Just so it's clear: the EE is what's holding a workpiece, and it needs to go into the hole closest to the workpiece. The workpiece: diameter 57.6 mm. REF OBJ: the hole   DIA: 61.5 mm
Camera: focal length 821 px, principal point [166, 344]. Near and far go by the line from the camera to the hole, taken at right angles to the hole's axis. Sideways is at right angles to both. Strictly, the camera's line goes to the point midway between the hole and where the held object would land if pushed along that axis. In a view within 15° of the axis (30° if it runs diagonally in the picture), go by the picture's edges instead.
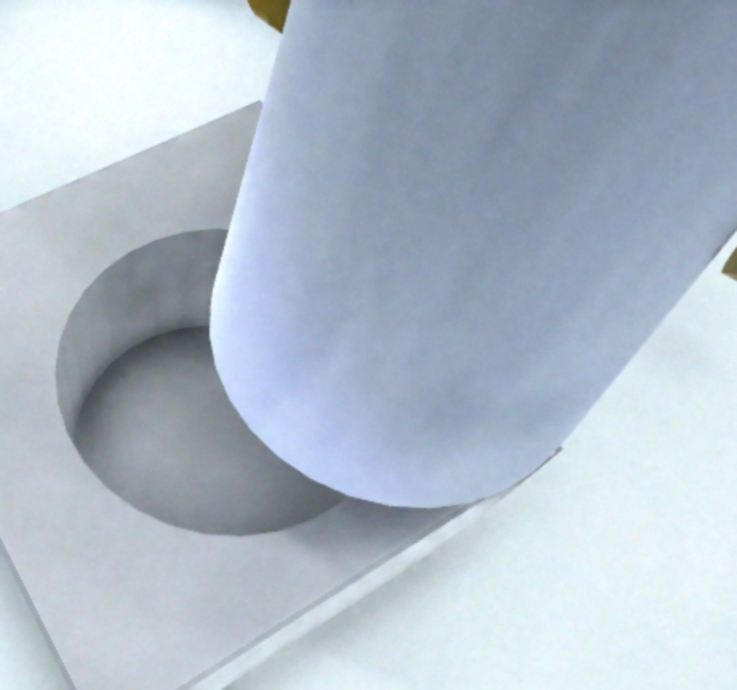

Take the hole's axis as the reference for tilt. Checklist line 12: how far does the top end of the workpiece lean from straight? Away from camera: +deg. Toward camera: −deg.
2°
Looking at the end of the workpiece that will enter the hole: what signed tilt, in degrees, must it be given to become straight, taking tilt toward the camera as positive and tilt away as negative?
-2°
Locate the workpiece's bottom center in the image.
[392, 331]
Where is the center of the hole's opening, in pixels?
[226, 367]
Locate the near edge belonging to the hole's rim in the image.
[164, 523]
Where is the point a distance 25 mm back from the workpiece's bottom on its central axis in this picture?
[441, 233]
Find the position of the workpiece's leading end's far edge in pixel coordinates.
[431, 200]
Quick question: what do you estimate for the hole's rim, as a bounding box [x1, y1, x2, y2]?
[55, 229, 398, 534]
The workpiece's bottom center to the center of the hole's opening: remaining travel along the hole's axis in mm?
20 mm
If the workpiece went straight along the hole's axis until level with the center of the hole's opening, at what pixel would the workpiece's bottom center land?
[363, 385]
